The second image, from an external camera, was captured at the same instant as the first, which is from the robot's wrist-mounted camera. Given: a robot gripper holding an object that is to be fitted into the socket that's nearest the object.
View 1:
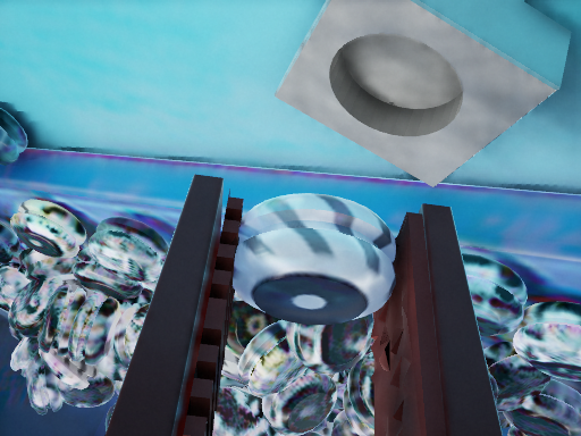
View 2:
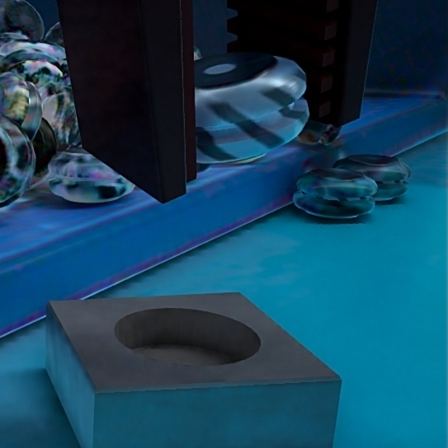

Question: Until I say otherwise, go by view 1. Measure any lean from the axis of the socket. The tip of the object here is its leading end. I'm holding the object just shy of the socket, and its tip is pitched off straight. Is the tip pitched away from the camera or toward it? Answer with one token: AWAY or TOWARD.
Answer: AWAY

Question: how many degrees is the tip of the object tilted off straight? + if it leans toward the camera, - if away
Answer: -3°

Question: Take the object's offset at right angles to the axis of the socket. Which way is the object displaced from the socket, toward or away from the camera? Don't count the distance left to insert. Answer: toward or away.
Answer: toward

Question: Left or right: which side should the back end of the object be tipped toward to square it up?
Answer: Left

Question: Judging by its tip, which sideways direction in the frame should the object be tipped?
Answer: Right

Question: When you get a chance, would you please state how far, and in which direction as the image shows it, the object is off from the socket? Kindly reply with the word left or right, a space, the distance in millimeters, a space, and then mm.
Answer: left 3 mm
